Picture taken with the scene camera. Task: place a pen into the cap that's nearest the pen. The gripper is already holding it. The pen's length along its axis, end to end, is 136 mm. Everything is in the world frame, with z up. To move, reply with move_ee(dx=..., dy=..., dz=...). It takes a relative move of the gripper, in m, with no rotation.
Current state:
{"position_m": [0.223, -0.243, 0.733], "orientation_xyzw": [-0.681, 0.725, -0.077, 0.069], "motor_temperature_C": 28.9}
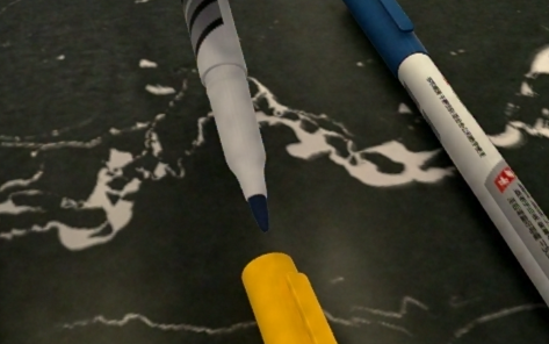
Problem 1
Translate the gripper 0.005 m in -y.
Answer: move_ee(dx=0.000, dy=-0.005, dz=0.000)
